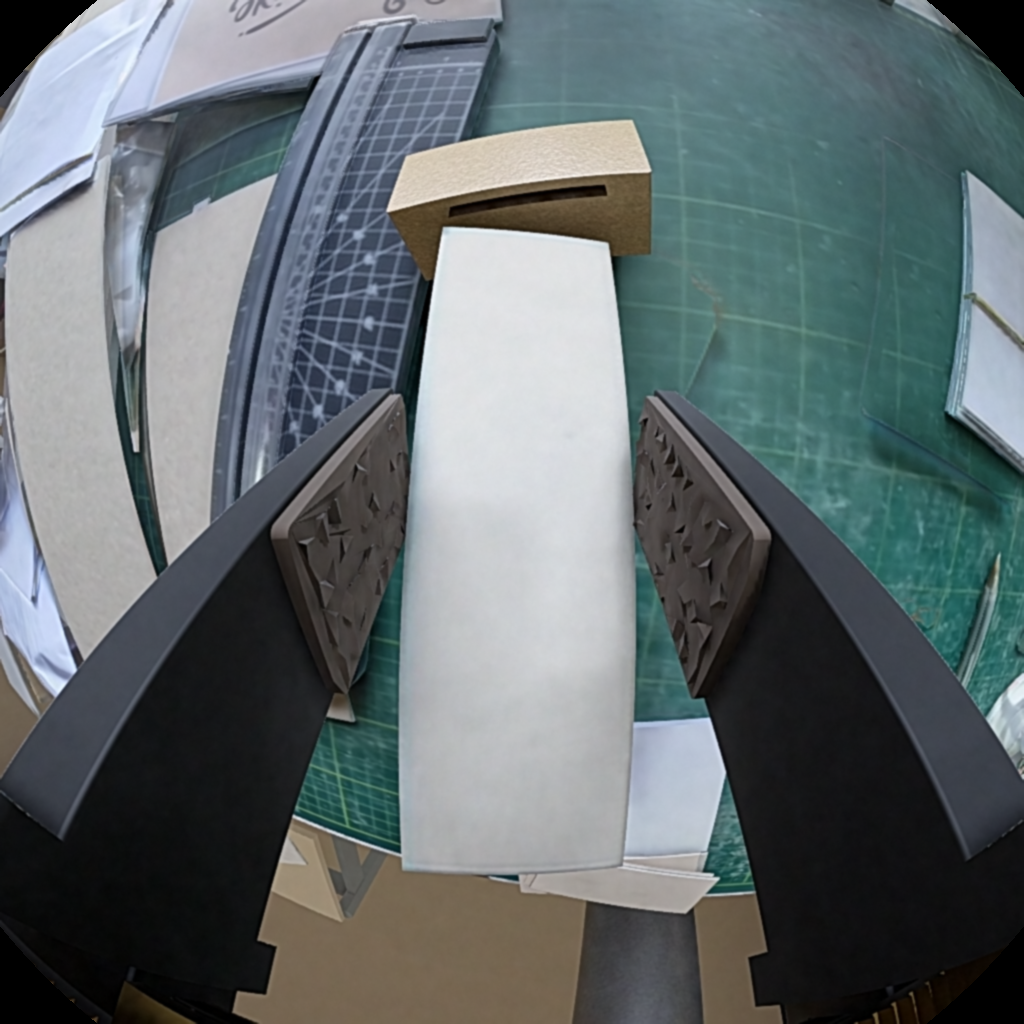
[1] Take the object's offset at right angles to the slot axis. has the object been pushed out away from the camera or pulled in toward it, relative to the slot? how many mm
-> pushed out away from the camera, 4.0 mm
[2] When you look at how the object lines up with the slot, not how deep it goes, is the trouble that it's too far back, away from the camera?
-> Yes
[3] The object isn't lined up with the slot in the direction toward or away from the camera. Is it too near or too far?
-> Too far
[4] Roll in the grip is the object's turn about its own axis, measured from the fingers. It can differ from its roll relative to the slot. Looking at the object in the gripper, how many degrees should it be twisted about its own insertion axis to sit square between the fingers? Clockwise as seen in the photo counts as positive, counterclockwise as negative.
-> -6.0°
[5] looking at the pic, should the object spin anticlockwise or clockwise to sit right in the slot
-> anticlockwise
